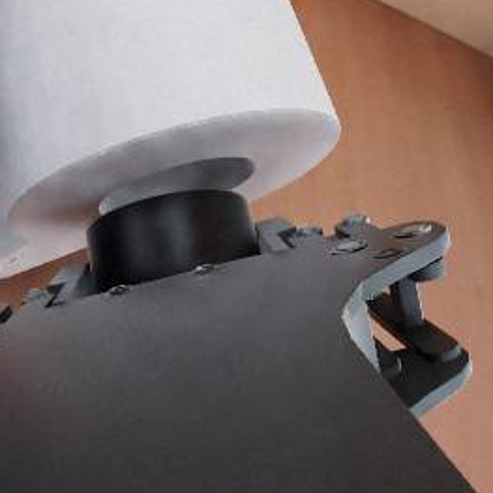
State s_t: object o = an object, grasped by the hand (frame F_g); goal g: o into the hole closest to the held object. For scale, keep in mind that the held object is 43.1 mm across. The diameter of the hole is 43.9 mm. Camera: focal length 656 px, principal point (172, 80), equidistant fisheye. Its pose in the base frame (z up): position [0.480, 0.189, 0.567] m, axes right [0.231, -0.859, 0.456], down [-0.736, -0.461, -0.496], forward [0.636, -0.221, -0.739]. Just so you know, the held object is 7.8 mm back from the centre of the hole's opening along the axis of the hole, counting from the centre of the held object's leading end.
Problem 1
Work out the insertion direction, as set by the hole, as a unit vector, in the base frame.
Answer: [0.84, 0.54, 0.00]
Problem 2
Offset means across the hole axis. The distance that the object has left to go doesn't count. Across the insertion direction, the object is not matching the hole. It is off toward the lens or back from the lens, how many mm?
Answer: Toward the lens, 3.8 mm.
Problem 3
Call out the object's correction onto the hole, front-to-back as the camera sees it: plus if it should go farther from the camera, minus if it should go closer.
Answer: +3.8 mm
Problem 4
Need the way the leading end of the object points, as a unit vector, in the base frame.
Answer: [0.89, 0.46, -0.02]
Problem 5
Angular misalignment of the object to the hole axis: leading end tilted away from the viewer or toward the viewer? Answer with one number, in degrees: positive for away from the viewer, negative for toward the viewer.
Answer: 4
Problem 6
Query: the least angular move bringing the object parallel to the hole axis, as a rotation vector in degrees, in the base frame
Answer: [1, -1, 5]
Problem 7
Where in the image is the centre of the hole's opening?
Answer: (178, 190)
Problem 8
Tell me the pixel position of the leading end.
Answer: (166, 219)
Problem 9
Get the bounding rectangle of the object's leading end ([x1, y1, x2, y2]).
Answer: [84, 187, 247, 246]
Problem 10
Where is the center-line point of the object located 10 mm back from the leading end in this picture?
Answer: (174, 256)
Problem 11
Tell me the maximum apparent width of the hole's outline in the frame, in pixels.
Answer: 163
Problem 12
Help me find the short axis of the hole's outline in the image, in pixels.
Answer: 43
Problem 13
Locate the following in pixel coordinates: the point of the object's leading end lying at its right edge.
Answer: (247, 201)
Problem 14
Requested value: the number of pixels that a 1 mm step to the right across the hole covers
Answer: 3.7
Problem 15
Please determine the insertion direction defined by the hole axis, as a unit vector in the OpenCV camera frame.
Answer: [-0.27, -0.87, 0.42]
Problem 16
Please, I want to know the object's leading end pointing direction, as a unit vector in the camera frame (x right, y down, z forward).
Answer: [-0.20, -0.85, 0.48]
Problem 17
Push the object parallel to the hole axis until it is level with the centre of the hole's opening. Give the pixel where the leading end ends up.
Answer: (158, 192)
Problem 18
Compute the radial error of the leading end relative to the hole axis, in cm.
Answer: 0.63
